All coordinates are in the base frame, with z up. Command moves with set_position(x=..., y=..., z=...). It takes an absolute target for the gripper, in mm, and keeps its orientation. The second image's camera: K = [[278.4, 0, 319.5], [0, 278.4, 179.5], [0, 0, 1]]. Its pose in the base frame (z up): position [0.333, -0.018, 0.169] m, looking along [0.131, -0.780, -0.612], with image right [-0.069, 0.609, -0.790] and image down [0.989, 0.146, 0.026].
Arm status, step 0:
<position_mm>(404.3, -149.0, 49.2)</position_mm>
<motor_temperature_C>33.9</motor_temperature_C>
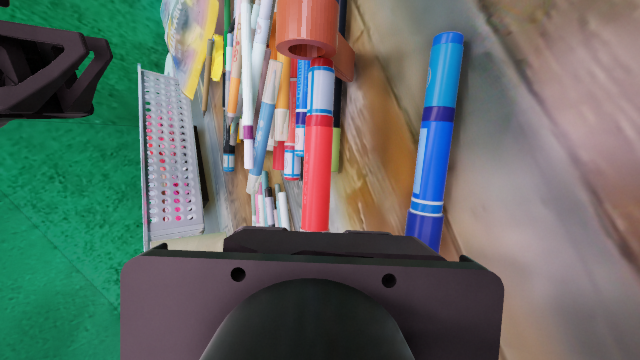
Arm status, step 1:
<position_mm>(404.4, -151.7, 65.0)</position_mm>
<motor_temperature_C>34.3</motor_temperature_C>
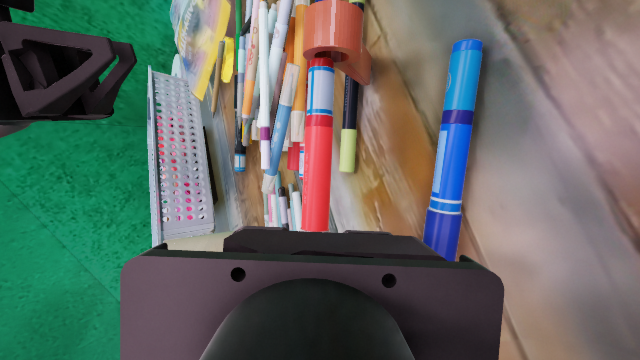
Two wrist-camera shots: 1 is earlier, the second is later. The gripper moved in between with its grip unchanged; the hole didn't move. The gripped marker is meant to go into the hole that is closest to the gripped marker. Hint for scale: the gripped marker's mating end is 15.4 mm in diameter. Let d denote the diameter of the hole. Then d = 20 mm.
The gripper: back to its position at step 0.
set_position(x=404.3, y=-149.0, z=49.2)
